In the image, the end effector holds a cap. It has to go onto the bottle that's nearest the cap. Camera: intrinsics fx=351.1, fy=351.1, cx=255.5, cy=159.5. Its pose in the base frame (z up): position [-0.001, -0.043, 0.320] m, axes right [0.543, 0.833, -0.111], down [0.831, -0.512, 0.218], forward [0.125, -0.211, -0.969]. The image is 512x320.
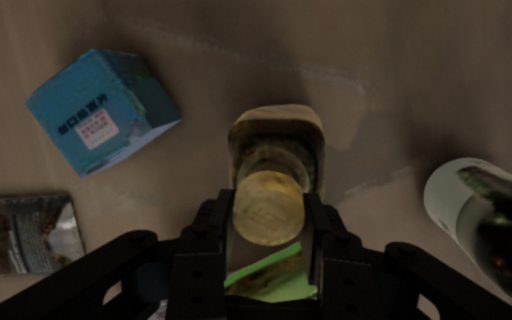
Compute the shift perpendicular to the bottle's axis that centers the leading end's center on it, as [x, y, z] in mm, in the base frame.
[-0.5, 0.0, 0.0]
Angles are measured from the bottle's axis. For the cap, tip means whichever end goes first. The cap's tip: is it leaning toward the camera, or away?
toward
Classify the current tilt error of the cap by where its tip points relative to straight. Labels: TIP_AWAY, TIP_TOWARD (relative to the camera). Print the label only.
TIP_TOWARD
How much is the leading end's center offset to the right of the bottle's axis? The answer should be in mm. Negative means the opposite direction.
0.3
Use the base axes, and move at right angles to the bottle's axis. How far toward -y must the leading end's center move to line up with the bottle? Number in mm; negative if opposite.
0.0
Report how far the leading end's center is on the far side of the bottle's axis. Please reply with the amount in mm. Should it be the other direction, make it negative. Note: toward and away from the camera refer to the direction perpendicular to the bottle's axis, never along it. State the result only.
0.3
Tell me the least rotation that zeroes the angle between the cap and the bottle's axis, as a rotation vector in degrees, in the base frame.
[-4, -16, 0]
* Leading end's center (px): (269, 198)
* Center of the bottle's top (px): (269, 193)
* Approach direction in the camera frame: [0.11, -0.22, 0.97]
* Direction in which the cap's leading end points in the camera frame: [0.01, -0.47, 0.88]
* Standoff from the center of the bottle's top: 6.6 mm
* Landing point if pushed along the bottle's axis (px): (270, 194)
